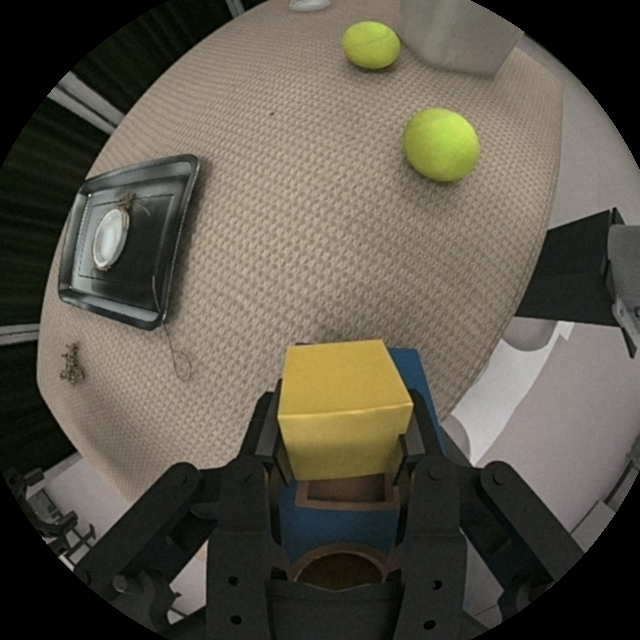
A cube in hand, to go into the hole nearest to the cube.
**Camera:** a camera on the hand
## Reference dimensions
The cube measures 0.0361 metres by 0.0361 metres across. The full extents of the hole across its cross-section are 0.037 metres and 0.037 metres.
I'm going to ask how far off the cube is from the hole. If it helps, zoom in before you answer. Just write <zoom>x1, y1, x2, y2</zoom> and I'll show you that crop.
<zoom>230, 320, 450, 540</zoom>
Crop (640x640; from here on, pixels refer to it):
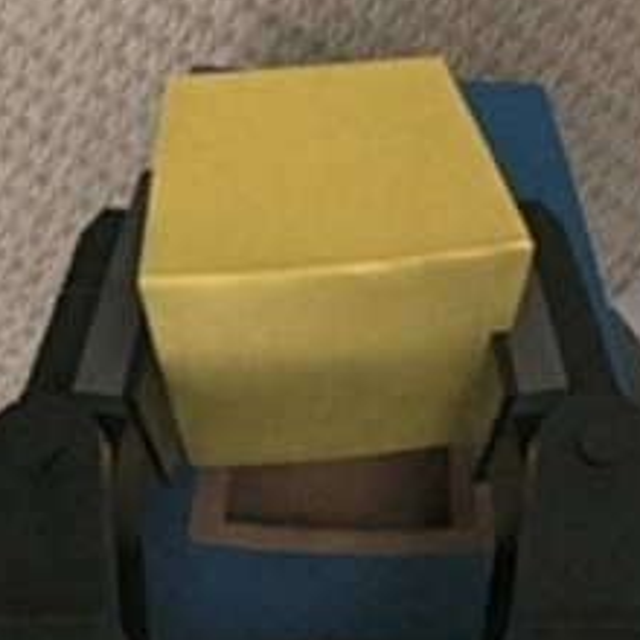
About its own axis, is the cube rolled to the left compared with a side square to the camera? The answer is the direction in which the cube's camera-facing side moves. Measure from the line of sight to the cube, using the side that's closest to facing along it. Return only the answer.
No
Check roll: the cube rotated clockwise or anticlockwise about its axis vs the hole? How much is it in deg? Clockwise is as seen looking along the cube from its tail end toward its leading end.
8 deg anticlockwise
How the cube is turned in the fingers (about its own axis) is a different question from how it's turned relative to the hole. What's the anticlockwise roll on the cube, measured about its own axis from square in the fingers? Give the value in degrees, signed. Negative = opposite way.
6
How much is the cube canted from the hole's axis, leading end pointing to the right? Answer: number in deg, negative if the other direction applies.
5
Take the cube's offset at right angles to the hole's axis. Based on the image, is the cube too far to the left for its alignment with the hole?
Yes
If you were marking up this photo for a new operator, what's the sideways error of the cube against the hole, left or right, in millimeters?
Left, 6.3 mm
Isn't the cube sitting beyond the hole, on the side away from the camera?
Yes
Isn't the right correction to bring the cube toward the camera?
Yes
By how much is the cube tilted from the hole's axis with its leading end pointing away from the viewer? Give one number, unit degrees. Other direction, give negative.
-7
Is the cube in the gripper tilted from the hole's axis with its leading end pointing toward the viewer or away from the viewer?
Toward
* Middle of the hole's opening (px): [351, 418]
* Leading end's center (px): [322, 349]
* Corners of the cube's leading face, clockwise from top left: [196, 267], [423, 248], [479, 440], [188, 468]
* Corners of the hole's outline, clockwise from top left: [243, 313], [461, 322], [476, 529], [215, 521]
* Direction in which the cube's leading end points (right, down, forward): [0.06, 0.90, 0.43]
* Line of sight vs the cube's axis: 36 deg
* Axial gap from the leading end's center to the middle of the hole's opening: 15.0 mm
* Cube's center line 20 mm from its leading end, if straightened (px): [334, 270]
